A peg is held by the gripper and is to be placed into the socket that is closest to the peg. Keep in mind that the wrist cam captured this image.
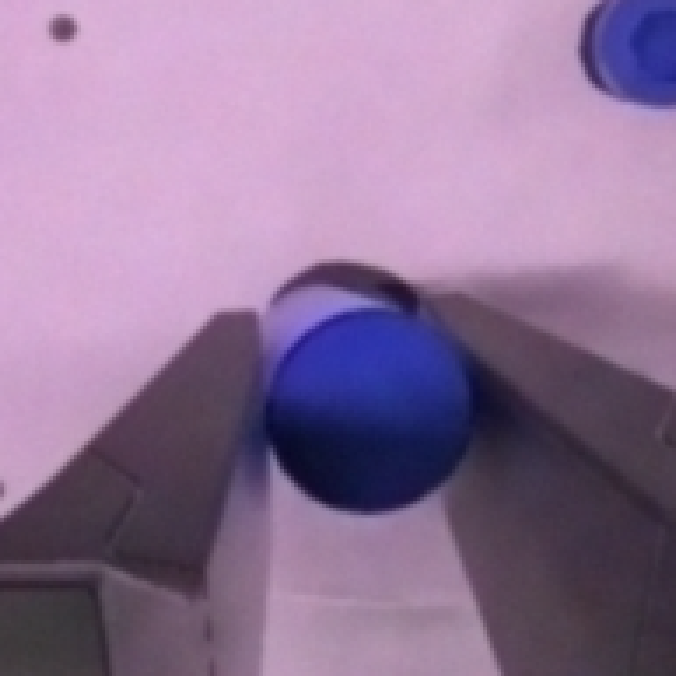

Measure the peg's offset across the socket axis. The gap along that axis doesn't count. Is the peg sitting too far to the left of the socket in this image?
Yes

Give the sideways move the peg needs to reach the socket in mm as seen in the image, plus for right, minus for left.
+3.1 mm

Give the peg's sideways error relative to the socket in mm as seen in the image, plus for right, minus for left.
-3.1 mm

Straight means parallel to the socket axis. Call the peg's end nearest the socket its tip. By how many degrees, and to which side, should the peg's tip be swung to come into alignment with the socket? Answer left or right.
10 degrees, right

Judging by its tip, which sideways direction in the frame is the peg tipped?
Left

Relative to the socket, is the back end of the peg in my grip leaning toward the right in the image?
Yes

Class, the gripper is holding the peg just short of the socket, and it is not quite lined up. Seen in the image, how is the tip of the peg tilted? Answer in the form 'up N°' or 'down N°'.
down 9°

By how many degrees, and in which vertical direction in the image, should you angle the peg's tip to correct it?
9° up

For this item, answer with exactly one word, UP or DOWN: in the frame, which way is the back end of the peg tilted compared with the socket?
UP
